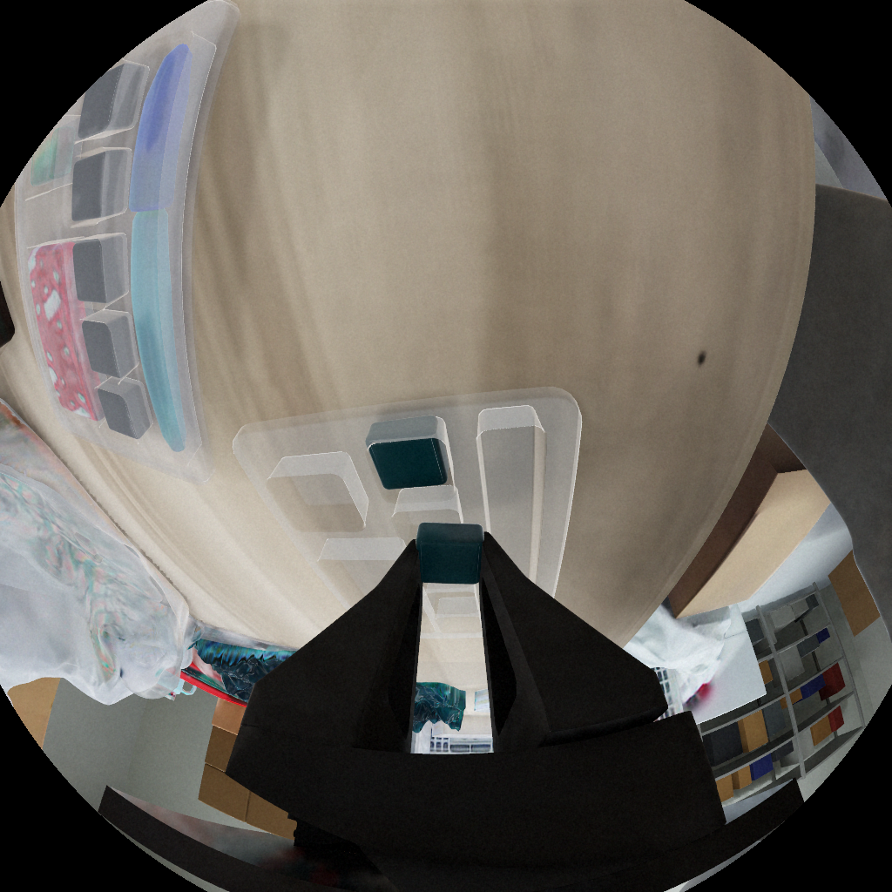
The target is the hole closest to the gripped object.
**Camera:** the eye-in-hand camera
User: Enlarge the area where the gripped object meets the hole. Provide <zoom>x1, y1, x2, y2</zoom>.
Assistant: <zoom>350, 490, 570, 710</zoom>
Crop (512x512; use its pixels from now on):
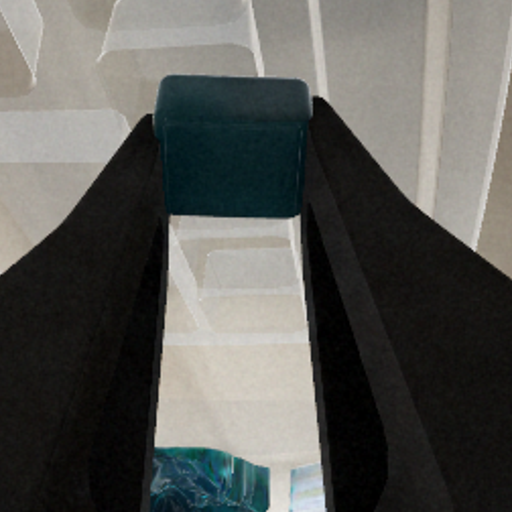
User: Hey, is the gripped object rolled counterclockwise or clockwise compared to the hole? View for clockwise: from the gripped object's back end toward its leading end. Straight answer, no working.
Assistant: clockwise
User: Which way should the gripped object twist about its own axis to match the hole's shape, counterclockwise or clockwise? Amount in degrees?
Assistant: counterclockwise, 9 degrees
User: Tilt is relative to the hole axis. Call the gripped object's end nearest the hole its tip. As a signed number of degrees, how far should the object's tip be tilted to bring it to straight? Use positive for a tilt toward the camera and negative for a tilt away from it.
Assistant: +11°
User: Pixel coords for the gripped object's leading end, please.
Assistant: (233, 124)
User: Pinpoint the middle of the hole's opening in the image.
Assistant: (186, 100)
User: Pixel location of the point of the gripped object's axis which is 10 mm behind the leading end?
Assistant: (231, 175)
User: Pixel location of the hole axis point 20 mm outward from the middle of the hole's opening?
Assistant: (175, 221)
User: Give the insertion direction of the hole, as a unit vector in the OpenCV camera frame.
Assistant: [0.04, -0.62, 0.78]
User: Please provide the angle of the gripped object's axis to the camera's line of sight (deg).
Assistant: 44 degrees
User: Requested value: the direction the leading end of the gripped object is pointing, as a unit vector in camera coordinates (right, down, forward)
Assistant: [0.04, -0.46, 0.89]
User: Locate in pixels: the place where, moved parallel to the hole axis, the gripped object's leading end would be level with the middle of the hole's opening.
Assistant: (234, 104)
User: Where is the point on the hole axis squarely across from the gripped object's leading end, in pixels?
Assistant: (184, 120)
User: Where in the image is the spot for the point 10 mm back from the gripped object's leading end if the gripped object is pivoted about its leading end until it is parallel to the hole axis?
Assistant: (230, 184)
